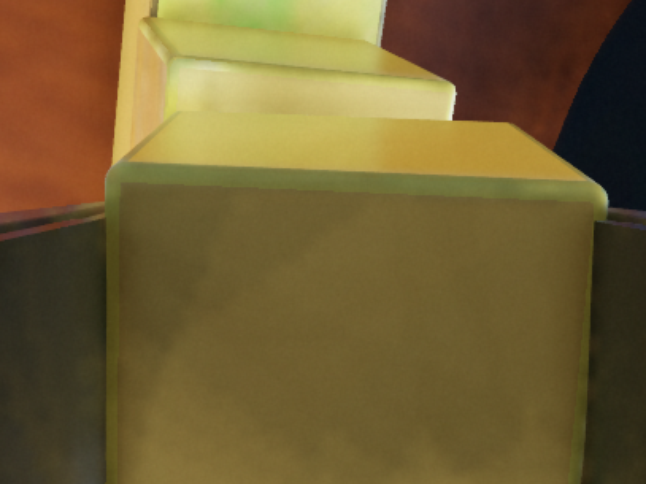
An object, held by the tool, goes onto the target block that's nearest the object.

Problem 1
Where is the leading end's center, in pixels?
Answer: [338, 279]

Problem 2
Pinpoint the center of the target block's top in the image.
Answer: [301, 224]

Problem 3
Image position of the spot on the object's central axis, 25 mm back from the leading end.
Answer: [347, 385]

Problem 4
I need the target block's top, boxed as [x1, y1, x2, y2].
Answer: [139, 54, 462, 369]

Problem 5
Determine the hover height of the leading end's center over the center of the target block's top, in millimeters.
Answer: 14.3 mm

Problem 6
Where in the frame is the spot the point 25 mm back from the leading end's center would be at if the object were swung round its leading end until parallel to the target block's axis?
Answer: [445, 415]

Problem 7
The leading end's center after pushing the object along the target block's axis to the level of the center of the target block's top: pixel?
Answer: [298, 228]

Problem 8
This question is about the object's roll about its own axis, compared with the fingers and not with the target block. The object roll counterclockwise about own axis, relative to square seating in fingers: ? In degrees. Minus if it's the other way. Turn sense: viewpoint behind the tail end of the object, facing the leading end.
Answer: -2

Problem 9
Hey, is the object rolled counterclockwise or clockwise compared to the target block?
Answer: Counterclockwise

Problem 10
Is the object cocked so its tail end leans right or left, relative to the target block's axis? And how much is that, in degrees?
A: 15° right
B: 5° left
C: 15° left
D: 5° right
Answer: C

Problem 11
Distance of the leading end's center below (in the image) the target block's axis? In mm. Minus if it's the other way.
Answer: 0.4

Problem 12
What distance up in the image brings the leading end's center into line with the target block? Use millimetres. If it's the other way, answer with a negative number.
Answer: 0.4

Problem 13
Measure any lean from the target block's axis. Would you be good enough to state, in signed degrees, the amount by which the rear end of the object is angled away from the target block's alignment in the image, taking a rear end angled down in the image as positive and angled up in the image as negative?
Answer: -6°
